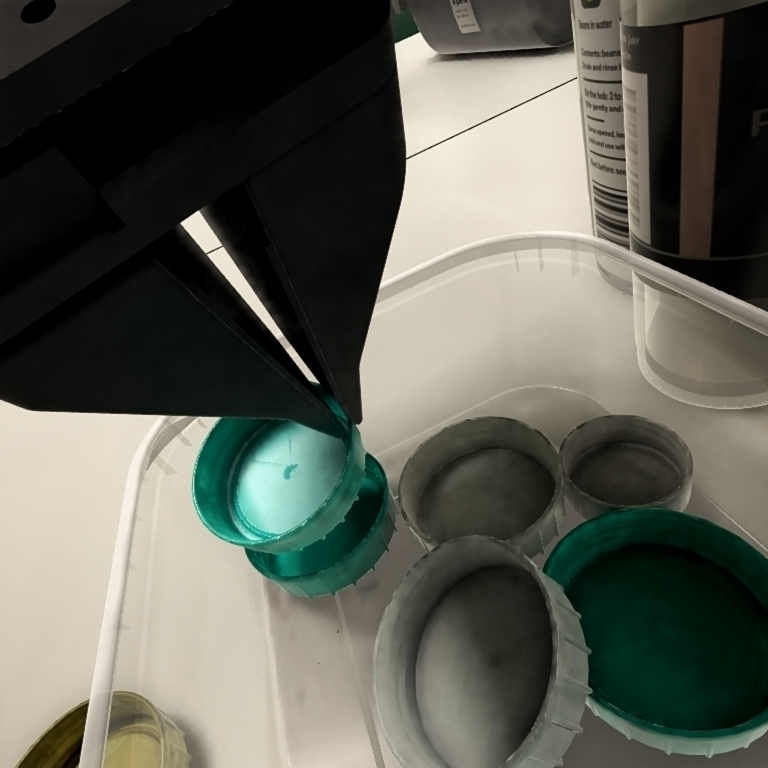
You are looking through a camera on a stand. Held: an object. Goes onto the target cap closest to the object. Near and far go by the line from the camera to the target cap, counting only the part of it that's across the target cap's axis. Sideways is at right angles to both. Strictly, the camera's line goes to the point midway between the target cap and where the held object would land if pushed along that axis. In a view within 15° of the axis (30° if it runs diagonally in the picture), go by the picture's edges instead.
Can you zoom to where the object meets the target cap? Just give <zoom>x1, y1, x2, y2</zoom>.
<zoom>150, 400, 410, 660</zoom>
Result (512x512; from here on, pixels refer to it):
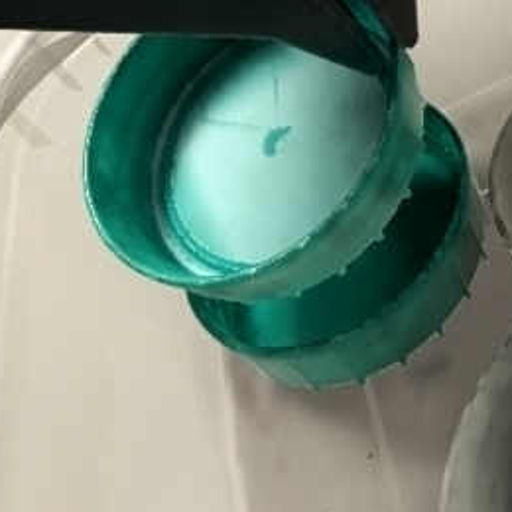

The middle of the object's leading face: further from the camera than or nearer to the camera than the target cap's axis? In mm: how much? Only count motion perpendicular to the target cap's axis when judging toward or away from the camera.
0 mm

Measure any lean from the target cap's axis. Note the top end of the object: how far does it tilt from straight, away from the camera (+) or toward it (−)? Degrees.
-15°

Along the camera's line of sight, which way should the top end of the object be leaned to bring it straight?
Away from the camera

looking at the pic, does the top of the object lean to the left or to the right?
left

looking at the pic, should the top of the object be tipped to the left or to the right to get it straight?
right
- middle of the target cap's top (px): (323, 207)
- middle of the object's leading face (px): (281, 146)
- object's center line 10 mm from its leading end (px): (243, 114)
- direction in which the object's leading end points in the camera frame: [0.30, 0.52, 0.80]
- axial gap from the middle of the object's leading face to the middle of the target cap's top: 13 mm
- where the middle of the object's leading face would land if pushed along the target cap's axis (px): (322, 206)
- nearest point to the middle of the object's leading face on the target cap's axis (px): (282, 147)
